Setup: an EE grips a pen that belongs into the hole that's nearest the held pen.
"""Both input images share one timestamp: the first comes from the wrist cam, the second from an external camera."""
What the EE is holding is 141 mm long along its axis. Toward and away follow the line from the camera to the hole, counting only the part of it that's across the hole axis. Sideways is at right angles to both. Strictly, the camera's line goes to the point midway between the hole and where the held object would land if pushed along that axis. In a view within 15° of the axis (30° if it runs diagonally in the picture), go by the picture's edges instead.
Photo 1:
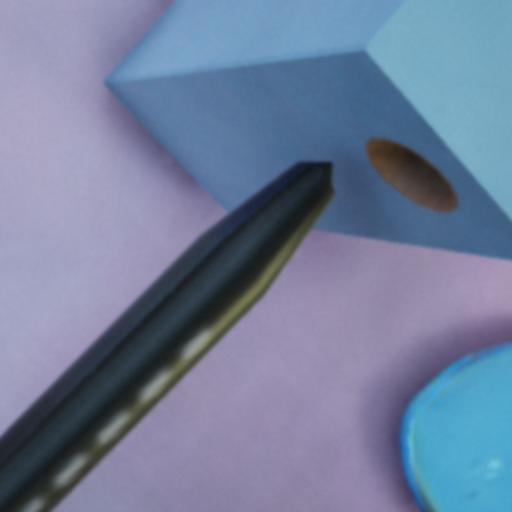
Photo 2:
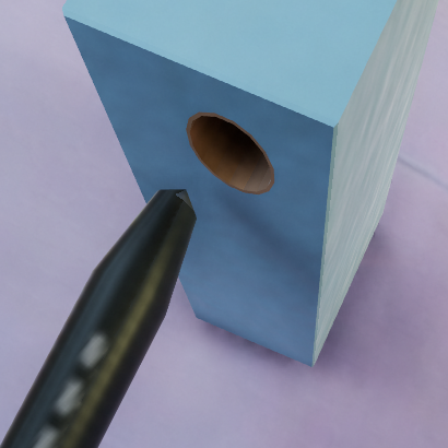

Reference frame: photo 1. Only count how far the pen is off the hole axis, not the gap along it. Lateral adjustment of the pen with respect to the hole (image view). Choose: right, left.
Right
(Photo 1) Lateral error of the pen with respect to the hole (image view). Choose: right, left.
Left
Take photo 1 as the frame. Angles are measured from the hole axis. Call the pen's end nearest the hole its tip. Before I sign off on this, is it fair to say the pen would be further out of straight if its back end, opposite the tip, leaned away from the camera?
Yes
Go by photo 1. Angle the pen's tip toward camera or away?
away
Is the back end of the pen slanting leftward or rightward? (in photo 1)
It slants leftward.
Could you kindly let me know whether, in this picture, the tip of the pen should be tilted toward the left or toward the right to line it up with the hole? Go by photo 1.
The tip should be tilted toward the left.
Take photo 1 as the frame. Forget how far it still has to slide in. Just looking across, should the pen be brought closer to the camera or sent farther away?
closer
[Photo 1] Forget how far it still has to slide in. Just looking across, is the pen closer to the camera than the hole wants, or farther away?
farther away
